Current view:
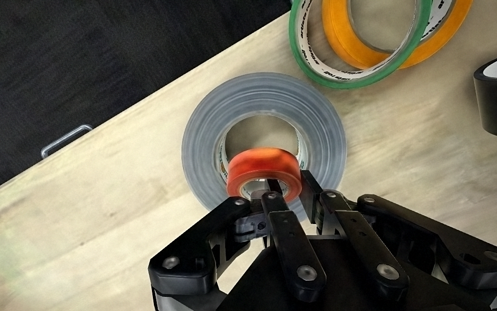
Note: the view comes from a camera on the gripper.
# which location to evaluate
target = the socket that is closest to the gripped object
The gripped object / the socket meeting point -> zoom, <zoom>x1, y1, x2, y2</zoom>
<zoom>180, 80, 360, 260</zoom>
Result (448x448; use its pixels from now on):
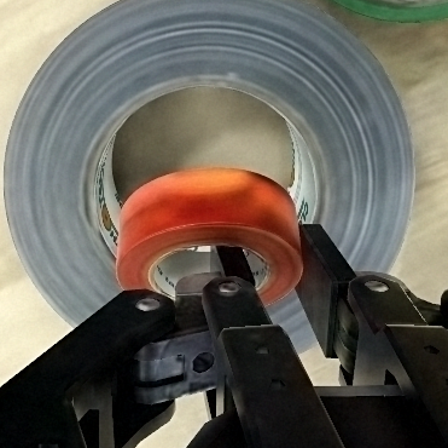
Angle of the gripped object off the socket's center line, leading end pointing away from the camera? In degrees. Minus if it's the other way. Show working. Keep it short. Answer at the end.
If it were straight, the gripped object would be seen about 22° from end-on
It's seen about 55° from end-on
Its tail end leans 55 - 22 = 33° away from the camera, so its leading end points towards the camera
Answer: -33
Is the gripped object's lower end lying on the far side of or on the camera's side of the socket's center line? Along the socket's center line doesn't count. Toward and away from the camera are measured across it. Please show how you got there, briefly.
Leading end at (207, 222), socket at (204, 199)
Gap along the axis ≈ 18.5 mm
Pushed straight in, it lands at (205, 201)
Its miss has a component of 2.4 px away from the camera
Scale that way ≈ 2.78 px/mm
Offset = 2.4 / 2.78 = 0.9 mm
Answer: Far side
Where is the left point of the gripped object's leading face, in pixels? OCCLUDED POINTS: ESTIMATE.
(120, 228)
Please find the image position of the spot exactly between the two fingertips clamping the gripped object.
(267, 255)
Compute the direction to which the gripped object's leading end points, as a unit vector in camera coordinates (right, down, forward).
[-0.01, -0.78, 0.62]
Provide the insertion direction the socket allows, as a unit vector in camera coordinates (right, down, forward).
[0.03, -0.32, 0.95]
